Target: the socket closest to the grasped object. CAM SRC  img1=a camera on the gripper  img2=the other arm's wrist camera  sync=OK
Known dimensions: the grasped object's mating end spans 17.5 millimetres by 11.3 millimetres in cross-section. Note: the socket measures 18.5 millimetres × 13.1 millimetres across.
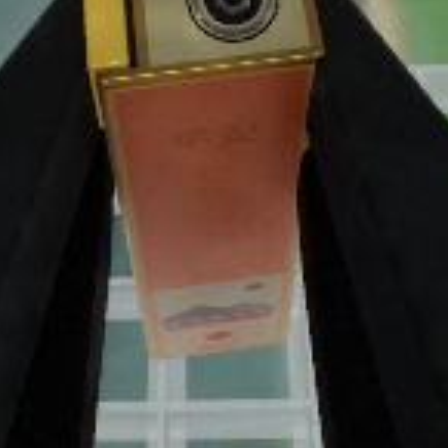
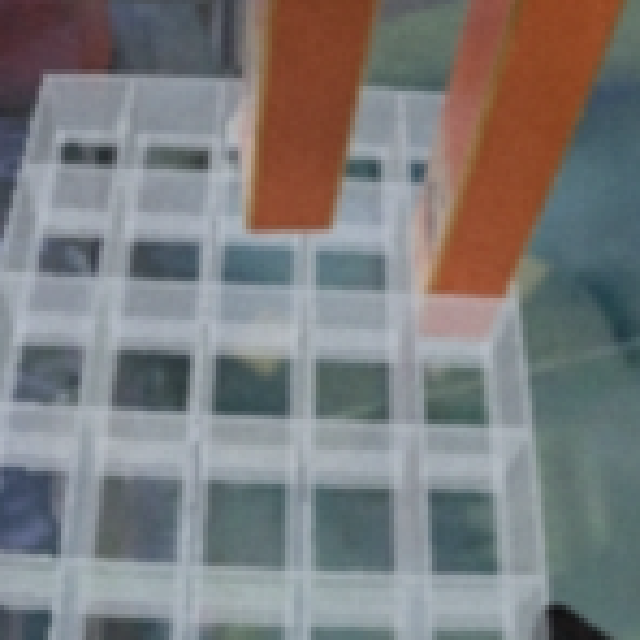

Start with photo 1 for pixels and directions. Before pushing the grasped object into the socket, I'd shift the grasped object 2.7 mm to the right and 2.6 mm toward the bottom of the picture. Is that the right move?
Not yet. Roll the grasped object 6.5 degrees clockwise, as seen from its back end. Then make that move, and guide it straight in.
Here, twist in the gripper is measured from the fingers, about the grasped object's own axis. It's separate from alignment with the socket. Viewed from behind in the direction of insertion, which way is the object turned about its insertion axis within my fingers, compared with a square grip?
Anticlockwise
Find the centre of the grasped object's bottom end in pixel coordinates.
(213, 302)
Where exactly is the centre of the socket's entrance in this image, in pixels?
(235, 339)
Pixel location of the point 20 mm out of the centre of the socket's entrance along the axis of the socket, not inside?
(234, 298)
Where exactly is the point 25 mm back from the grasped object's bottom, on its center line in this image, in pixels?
(211, 237)
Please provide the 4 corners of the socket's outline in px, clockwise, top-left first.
(165, 283), (303, 281), (311, 399), (164, 400)
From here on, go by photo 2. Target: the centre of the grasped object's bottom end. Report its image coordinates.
(283, 181)
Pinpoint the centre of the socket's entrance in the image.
(260, 229)
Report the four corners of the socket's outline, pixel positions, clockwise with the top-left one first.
(216, 175), (308, 180), (307, 287), (207, 281)
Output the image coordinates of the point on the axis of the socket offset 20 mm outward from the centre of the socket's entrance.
(268, 128)
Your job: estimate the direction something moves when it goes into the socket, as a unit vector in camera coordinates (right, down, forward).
[-0.06, 0.54, 0.84]
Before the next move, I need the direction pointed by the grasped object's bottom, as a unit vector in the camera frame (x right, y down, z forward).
[-0.08, 0.53, 0.84]
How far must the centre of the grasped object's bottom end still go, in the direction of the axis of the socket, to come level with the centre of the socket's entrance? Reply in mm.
7.1 mm
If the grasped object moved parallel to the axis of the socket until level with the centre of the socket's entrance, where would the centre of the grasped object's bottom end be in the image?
(280, 215)
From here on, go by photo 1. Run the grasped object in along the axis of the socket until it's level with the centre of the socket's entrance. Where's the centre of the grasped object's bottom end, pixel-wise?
(214, 316)
